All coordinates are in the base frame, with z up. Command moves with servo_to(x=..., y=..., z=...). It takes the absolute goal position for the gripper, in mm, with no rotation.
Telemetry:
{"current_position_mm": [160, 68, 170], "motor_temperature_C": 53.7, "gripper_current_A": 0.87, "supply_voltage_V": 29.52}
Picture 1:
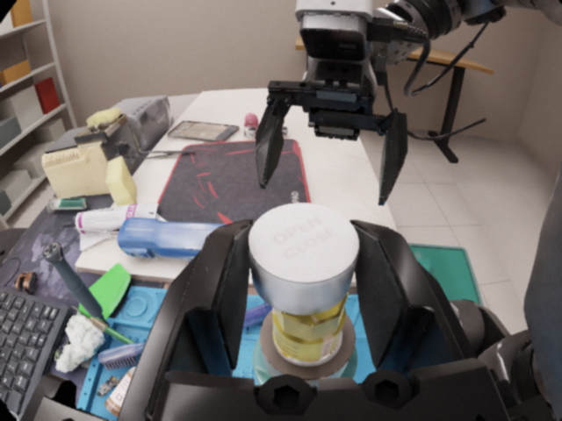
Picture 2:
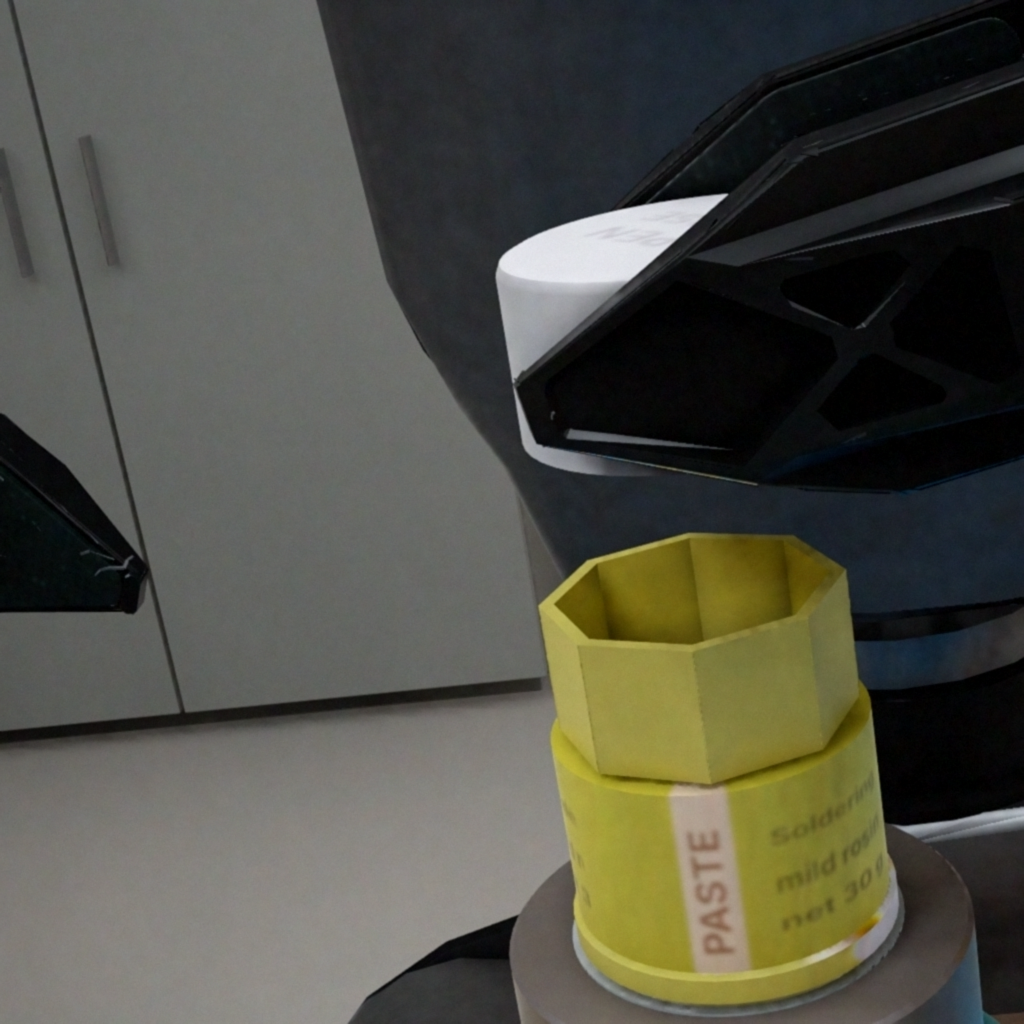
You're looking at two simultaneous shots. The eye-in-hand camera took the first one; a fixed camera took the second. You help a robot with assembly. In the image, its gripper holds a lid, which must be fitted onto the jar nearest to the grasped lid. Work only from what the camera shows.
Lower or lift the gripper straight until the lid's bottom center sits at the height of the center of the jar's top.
servo_to(x=160, y=68, z=151)
